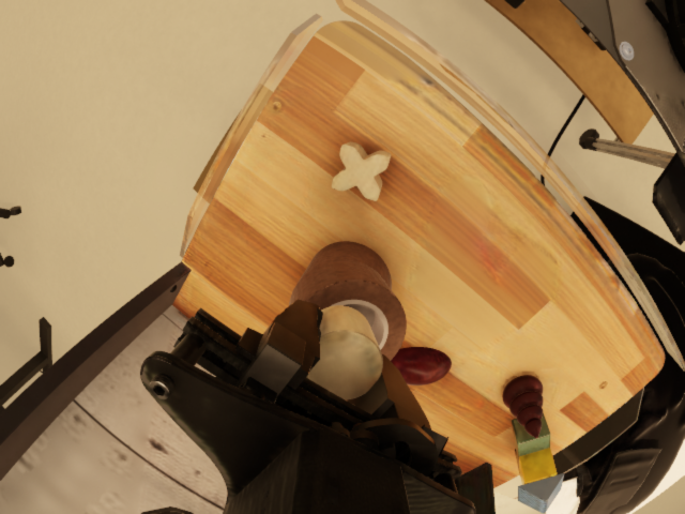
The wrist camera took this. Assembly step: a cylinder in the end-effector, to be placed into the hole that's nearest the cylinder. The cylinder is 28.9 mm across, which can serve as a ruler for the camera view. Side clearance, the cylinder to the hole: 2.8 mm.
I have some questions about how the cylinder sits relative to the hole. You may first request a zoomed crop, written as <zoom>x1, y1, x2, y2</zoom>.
<zoom>210, 180, 440, 410</zoom>
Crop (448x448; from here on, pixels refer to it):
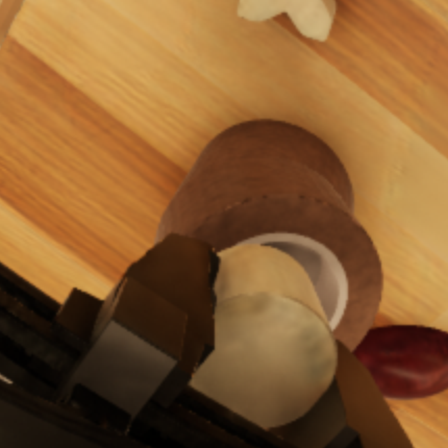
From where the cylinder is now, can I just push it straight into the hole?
Not yet. Swing the cylinder's rear end 3° right and 11° to the far side, pivoting on its leading end. Shift the cylinder 5 mm right and 12 mm to the far side. Then push it straight in.
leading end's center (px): (250, 304)
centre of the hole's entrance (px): (273, 302)
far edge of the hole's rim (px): (289, 352)
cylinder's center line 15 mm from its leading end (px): (254, 332)
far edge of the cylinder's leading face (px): (268, 358)
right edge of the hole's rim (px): (337, 280)
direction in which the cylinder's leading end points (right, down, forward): [-0.07, -0.15, 0.99]
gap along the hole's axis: 16 mm
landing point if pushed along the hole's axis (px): (240, 270)
